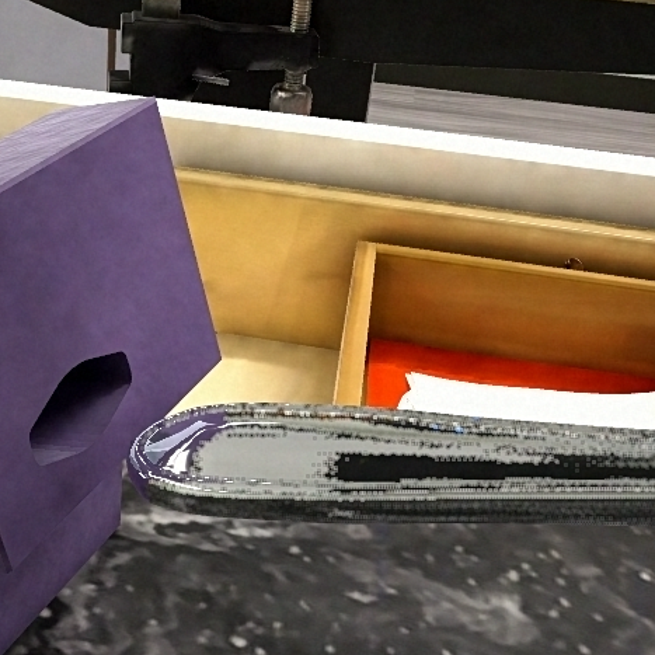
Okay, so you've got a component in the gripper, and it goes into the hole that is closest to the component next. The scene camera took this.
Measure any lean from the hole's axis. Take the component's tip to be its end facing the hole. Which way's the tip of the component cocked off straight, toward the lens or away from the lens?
Toward
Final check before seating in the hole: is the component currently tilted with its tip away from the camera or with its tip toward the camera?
It is tilted with its tip 8° toward the camera.
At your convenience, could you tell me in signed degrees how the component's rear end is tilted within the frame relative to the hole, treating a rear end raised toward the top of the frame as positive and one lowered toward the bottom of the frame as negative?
+3°
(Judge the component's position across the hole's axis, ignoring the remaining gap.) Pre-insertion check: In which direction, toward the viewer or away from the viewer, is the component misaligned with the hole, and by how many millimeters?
Away from the viewer, 1.8 mm
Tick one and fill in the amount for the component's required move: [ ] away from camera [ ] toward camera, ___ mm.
Toward camera, 1.8 mm
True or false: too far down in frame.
True
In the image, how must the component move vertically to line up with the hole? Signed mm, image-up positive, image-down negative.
+5.3 mm
